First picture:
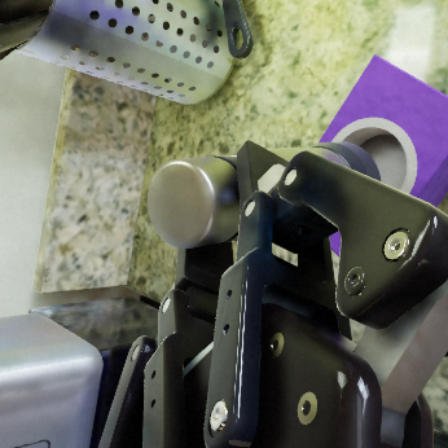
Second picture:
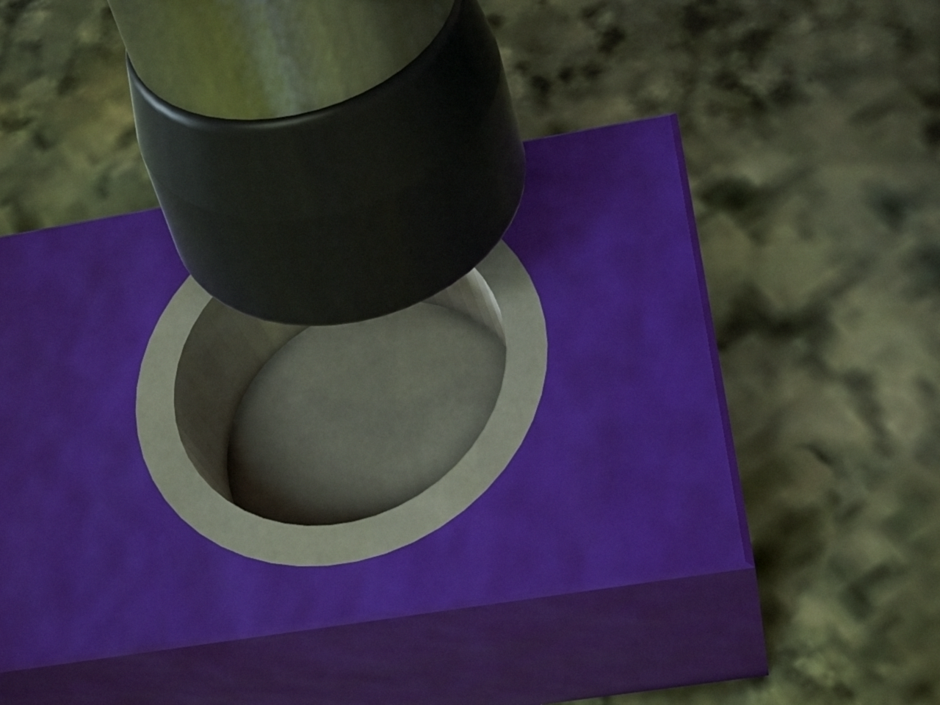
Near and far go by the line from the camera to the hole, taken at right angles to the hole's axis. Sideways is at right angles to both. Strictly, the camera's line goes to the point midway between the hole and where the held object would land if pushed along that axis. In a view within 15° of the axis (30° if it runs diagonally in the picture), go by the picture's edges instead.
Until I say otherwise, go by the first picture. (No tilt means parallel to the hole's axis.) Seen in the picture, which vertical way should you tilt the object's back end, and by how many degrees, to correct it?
Up, 6.5°
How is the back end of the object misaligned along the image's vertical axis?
Tilted down
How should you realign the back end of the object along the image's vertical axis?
Tilt it up
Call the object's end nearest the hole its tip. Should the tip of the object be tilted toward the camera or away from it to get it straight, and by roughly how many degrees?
Toward the camera, 7.8°
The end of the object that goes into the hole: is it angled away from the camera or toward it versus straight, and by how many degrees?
Away from the camera, 7.8°
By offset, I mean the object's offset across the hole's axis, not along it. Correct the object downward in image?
No
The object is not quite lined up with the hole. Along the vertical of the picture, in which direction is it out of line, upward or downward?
Downward
